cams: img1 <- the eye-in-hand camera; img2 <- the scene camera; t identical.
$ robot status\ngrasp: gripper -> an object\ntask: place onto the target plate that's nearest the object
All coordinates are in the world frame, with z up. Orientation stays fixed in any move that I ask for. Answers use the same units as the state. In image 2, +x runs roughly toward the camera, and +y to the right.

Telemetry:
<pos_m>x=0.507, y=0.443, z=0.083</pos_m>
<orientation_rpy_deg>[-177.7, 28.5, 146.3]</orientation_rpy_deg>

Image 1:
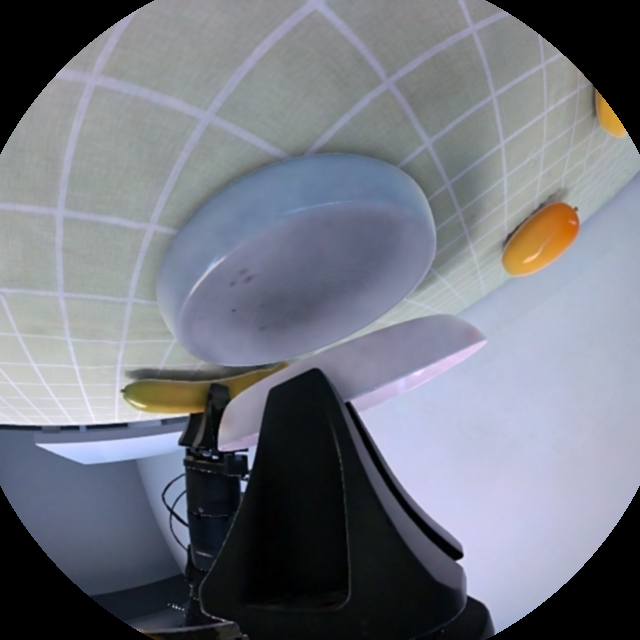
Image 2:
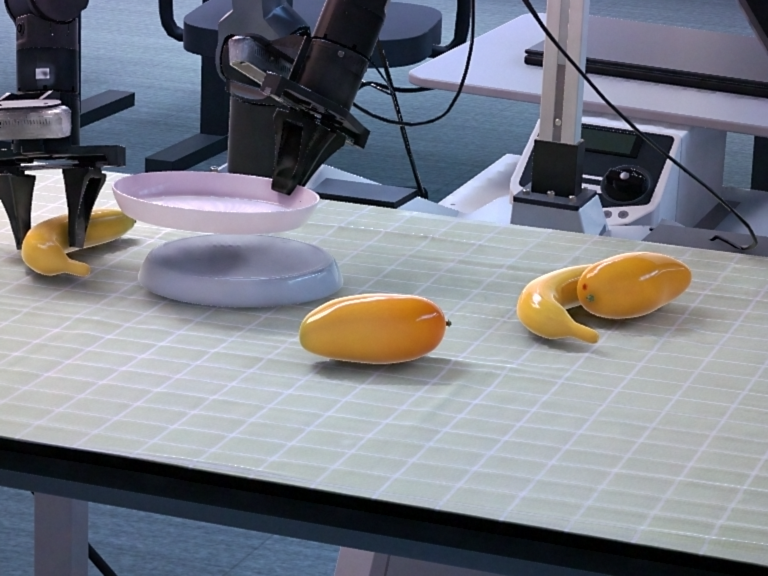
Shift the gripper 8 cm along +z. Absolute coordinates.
x=0.507, y=0.443, z=0.163
